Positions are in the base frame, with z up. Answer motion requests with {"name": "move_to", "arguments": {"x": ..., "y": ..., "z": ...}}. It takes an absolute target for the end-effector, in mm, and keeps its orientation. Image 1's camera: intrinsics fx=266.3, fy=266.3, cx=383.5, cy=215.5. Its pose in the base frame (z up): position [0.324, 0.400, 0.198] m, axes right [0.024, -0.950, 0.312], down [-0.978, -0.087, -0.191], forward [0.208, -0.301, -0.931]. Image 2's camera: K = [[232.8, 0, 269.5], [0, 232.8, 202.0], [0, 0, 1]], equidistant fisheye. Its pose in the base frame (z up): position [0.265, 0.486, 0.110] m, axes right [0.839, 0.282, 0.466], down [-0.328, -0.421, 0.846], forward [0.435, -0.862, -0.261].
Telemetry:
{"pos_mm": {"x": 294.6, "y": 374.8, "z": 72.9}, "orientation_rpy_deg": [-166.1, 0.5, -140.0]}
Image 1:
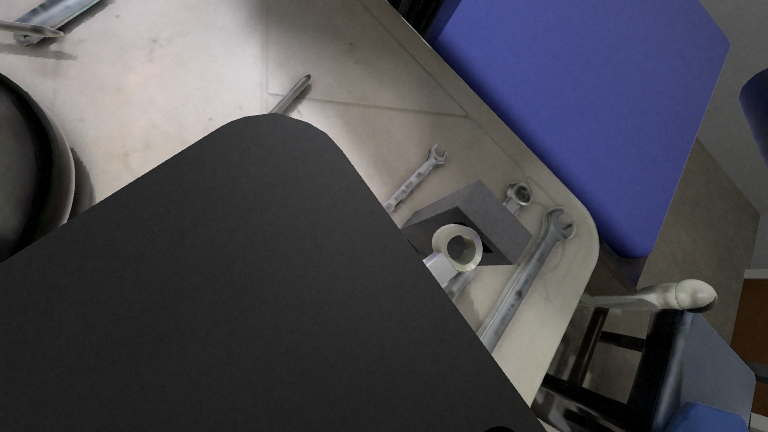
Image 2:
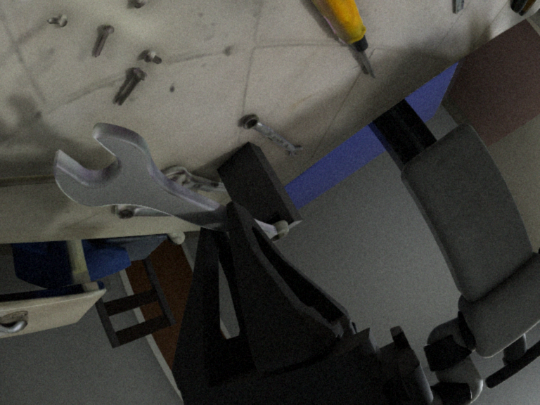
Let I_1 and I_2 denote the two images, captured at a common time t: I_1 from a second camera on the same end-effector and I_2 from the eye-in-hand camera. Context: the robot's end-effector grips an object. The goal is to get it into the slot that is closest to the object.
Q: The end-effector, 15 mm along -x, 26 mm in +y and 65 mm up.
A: {"name": "move_to", "arguments": {"x": 279.6, "y": 400.8, "z": 137.9}}
